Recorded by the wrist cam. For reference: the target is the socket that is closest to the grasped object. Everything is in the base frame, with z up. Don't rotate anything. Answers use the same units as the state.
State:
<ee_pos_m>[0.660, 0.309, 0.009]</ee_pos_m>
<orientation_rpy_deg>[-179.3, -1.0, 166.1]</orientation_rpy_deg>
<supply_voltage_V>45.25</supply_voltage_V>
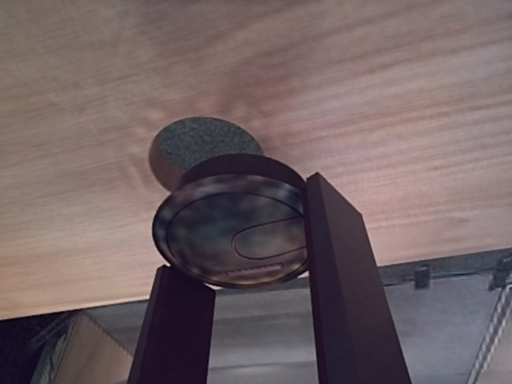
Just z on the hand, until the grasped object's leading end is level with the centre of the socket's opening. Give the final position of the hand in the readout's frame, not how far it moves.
[0.660, 0.309, -0.023]
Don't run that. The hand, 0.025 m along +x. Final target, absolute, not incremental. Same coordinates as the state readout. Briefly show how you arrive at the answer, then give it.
Now at [0.660, 0.309, 0.009]
Move by [0.025, 0.000, 0.000]
x: 0.660 + 0.025 = 0.685
y: 0.309 + 0.000 = 0.309
z: 0.009 + 0.000 = 0.009
So: [0.685, 0.309, 0.009]
